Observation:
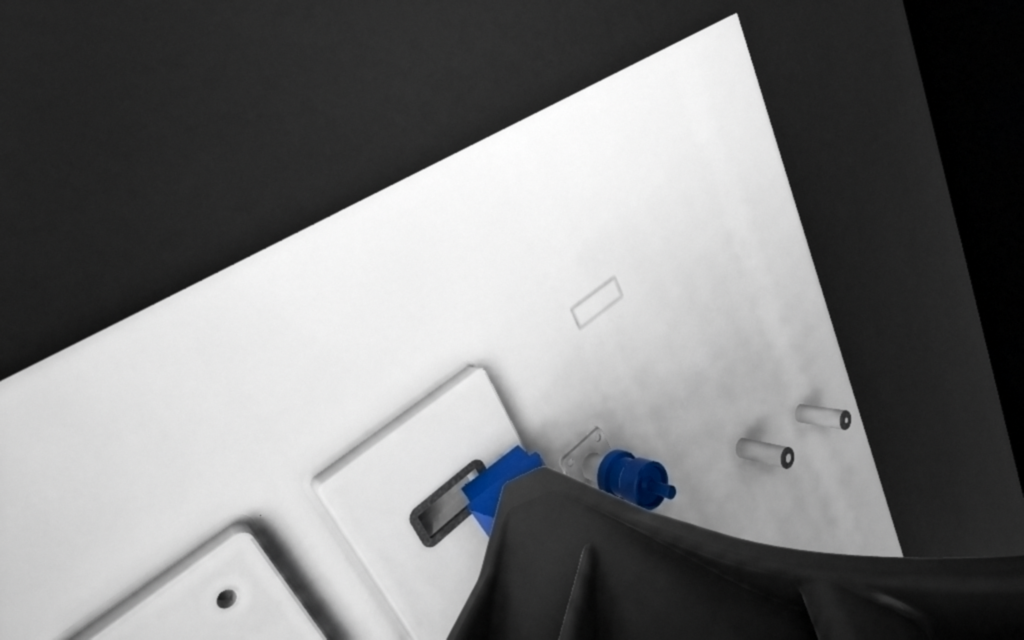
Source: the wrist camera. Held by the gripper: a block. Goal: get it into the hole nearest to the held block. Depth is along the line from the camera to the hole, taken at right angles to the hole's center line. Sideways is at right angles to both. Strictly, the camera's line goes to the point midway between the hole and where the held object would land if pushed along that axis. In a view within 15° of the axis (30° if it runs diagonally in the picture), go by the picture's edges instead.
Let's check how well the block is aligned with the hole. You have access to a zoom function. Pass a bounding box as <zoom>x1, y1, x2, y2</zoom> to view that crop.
<zoom>390, 380, 590, 580</zoom>
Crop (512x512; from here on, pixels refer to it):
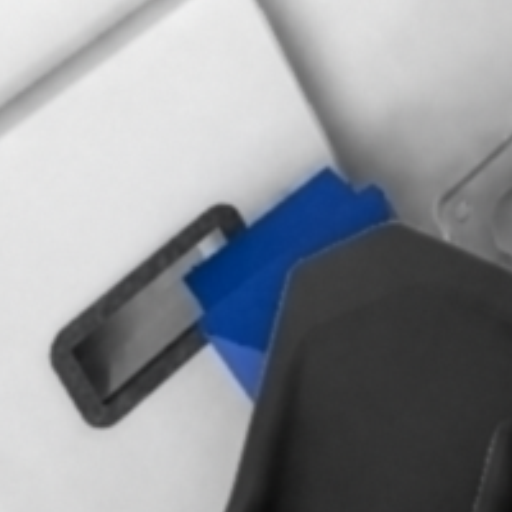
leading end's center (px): (271, 244)
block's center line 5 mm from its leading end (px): (290, 266)
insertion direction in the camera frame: [-0.55, -0.02, 0.83]
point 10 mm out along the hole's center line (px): (215, 342)
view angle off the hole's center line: 33°
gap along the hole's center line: 3 mm
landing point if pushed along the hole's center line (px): (255, 238)
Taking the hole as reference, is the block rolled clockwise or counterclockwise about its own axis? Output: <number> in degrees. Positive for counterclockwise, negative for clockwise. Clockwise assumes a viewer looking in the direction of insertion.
5
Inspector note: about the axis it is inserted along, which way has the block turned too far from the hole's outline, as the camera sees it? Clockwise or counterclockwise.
counterclockwise
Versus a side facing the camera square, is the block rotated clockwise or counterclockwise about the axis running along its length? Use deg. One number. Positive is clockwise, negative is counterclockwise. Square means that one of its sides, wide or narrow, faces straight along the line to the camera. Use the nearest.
7
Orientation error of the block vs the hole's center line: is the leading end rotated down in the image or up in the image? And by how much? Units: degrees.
up, 13°
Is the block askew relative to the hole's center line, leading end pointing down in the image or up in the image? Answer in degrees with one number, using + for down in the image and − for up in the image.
-13
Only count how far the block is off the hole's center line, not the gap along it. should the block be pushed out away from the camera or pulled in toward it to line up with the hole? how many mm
pulled in toward the camera, 6 mm
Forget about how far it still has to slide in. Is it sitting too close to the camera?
No
